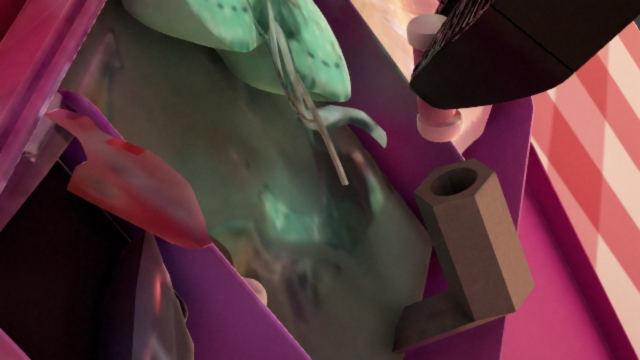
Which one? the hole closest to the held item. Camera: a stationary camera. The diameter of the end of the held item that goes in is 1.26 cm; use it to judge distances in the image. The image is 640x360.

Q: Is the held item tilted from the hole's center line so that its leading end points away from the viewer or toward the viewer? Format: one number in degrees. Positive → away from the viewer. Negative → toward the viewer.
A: +6
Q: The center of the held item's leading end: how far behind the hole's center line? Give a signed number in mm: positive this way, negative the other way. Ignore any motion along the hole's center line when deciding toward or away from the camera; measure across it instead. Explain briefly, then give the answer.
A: Leading end at x=440, y=131, hole at x=453, y=181
Gap along the axis ≈ 17.1 mm
Pushed straight in, it lands at x=459, y=181
Its miss has a component of 1.9 px toward the viewer
Scale that way ≈ 1.76 px/mm
Offset = 1.9 / 1.76 = 1.1 mm
Answer: -1.1
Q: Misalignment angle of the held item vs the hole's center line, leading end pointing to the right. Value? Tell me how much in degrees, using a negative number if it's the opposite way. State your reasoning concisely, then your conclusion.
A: Leading end at x=440, y=131
30 mm back along its center line: x=436, y=35
If it were straight, that would be at x=406, y=37
The difference has a component of 28.6 px to the right
At about 3.77 px/mm, that's 28.6 / 3.77 = 7.6 mm
Its back end leans asin(7.6 / 30) = 15° that way, so its leading end points to the left
Answer: -15
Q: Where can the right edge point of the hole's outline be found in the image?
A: x=477, y=173
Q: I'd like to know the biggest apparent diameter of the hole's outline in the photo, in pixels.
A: 50
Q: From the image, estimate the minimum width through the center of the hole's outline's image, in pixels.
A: 24
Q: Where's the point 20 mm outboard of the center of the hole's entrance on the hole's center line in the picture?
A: x=432, y=122
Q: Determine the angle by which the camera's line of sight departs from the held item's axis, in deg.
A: 58
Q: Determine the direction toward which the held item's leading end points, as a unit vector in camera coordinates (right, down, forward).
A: [0.08, 0.83, 0.55]
